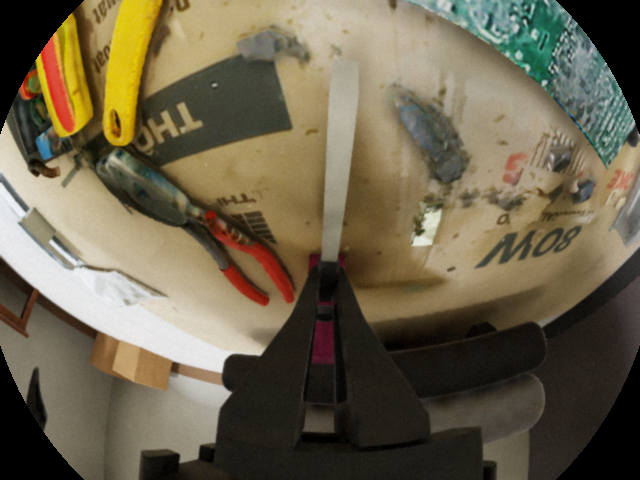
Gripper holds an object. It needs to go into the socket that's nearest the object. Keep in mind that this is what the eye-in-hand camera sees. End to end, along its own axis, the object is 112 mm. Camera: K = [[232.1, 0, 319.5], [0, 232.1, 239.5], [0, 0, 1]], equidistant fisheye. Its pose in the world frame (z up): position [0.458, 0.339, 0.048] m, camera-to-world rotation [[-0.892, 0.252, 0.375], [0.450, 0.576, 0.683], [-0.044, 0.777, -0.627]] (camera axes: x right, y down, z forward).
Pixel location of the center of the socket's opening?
(323, 313)
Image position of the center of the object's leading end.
(325, 297)
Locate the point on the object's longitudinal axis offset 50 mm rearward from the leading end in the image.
(330, 242)
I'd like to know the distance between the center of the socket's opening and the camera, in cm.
14.7 cm
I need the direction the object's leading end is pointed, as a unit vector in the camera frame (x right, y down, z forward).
[-0.02, 0.63, 0.78]
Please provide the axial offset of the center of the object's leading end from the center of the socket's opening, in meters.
0.0190 m
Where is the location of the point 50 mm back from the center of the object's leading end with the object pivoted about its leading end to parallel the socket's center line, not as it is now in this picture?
(329, 241)
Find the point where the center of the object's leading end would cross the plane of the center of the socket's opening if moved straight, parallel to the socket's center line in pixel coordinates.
(324, 310)
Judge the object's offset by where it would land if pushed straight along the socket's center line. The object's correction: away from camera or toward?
Toward the camera.
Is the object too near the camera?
No
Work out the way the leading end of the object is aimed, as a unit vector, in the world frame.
[0.47, 0.88, 0.00]
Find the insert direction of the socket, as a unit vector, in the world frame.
[0.46, 0.89, 0.00]
